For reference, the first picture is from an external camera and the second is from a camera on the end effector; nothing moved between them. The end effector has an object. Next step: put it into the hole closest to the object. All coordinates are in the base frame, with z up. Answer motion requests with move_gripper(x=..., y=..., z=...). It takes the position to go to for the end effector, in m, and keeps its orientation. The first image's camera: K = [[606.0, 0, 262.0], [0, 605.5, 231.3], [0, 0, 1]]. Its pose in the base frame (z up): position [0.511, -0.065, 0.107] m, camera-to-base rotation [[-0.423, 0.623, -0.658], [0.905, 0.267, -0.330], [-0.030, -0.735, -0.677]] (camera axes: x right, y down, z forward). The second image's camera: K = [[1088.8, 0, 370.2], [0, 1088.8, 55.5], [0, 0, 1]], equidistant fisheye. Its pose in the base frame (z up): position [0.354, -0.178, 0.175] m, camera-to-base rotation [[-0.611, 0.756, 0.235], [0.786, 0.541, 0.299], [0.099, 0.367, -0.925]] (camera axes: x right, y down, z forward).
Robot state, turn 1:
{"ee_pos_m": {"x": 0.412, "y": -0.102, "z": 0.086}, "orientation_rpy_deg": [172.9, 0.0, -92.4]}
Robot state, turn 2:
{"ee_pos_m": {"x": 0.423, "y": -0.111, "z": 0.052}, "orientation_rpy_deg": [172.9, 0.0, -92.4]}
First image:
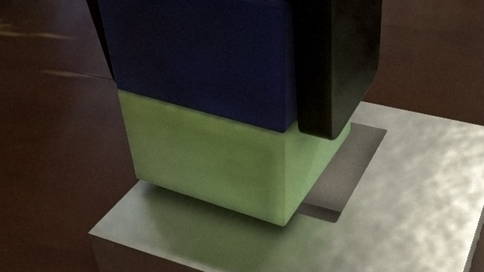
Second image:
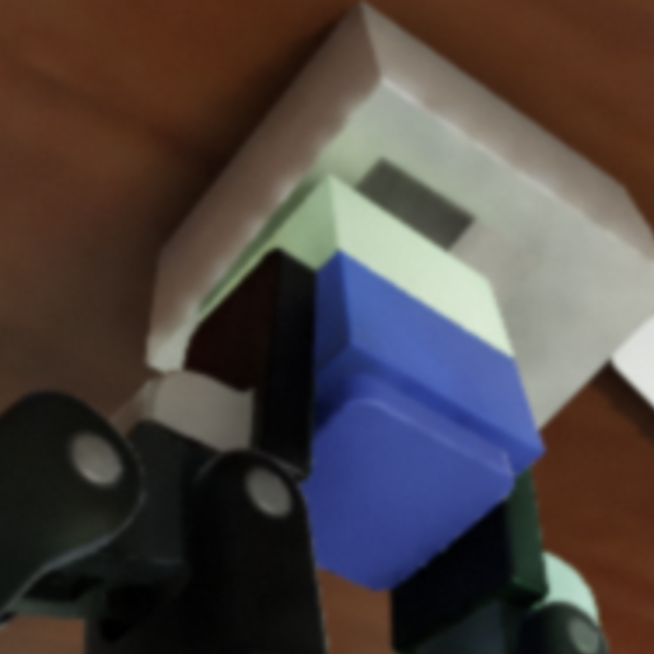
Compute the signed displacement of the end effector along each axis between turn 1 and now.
{"x": 0.011, "y": -0.009, "z": -0.034}

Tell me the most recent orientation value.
[172.9, 0.0, -92.4]

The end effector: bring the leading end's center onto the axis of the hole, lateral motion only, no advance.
move_gripper(x=0.417, y=-0.105, z=0.052)

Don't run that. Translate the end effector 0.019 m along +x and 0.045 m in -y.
move_gripper(x=0.442, y=-0.156, z=0.052)
